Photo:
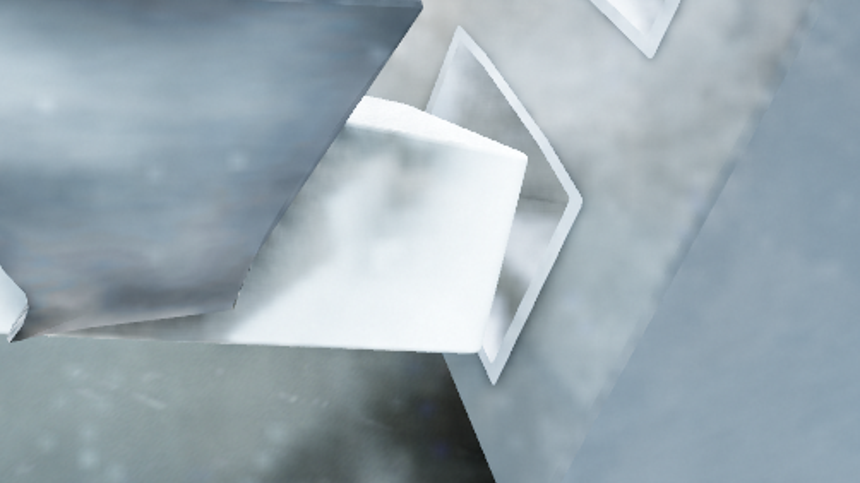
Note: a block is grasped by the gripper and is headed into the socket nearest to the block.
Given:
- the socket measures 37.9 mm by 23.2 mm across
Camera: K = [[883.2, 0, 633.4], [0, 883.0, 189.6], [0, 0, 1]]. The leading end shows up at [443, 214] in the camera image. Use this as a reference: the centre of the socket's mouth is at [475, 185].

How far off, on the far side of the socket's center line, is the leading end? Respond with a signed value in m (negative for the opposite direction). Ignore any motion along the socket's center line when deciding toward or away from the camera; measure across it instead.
-0.0018

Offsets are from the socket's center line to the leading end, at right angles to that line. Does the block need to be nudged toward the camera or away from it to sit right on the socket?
Away from it

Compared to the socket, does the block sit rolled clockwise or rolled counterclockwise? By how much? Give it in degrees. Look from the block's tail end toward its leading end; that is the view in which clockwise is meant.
counterclockwise, 21°

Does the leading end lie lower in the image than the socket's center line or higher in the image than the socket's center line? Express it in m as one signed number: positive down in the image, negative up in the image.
0.0039

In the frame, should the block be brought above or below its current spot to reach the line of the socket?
Above

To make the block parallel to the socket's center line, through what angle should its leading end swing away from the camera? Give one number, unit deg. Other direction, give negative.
-1

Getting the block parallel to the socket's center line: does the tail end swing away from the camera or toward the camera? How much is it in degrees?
away, 1°

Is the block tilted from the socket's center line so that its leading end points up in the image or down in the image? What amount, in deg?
down, 1°

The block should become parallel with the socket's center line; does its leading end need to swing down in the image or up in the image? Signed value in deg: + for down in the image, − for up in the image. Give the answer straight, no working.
-1

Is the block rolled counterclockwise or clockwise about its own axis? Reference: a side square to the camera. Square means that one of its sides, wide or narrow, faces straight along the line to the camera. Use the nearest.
clockwise
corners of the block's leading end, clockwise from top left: [408, 104], [537, 157], [488, 355], [373, 255]
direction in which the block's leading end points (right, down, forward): [0.79, 0.15, 0.60]
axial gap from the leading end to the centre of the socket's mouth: 0.0045 m
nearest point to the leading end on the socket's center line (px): [441, 180]
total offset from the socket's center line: 0.0043 m
